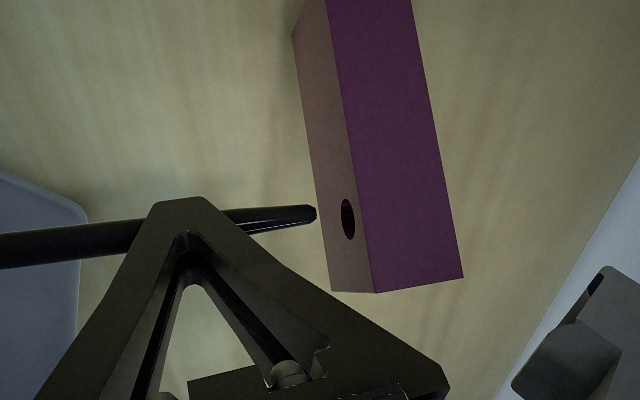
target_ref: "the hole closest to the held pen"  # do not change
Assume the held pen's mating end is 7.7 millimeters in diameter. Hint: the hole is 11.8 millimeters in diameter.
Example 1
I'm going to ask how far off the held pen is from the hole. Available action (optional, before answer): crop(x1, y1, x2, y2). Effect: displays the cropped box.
crop(230, 140, 390, 300)
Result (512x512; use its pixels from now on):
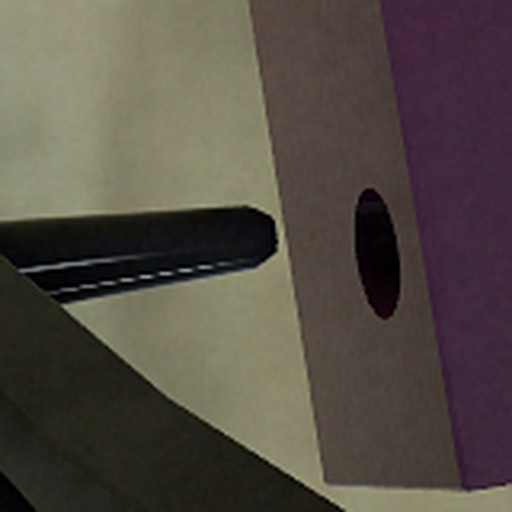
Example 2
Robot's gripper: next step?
Shift the held pen 0.3 cm down in the image and 0.4 cm towards the camera. Then guide it straight in.
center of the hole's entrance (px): [376, 253]
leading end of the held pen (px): [272, 234]
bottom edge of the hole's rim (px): [385, 320]
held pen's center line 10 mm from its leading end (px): [163, 247]
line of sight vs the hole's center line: 71 deg
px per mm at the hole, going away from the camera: 3.6
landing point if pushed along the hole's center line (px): [358, 223]
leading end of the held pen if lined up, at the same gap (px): [288, 265]
